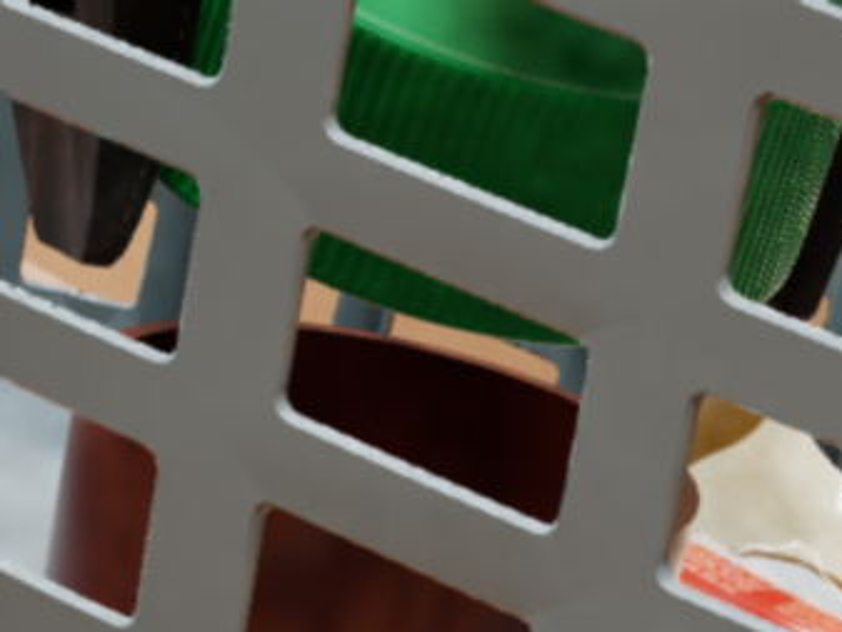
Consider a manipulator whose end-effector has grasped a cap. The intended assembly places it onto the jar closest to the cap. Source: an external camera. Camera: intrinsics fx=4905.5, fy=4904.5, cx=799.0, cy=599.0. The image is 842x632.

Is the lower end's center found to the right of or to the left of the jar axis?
Left
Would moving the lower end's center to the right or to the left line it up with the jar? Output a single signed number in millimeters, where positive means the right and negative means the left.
1
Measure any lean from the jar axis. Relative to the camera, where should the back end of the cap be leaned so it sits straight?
Away from the camera
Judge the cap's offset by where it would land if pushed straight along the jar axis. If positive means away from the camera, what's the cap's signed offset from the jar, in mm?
+4 mm
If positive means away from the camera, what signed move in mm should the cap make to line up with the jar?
-4 mm
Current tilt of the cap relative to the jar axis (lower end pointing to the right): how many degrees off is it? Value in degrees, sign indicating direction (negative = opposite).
-5
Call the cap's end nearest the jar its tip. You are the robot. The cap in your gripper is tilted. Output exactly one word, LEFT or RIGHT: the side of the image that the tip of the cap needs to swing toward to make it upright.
RIGHT
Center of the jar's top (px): (393, 427)
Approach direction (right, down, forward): [-0.24, 0.91, 0.33]
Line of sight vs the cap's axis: 61°
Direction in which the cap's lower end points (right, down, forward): [-0.31, 0.79, 0.53]
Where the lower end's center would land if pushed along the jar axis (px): (385, 411)
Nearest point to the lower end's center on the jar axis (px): (456, 148)
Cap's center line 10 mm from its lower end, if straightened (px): (471, 29)
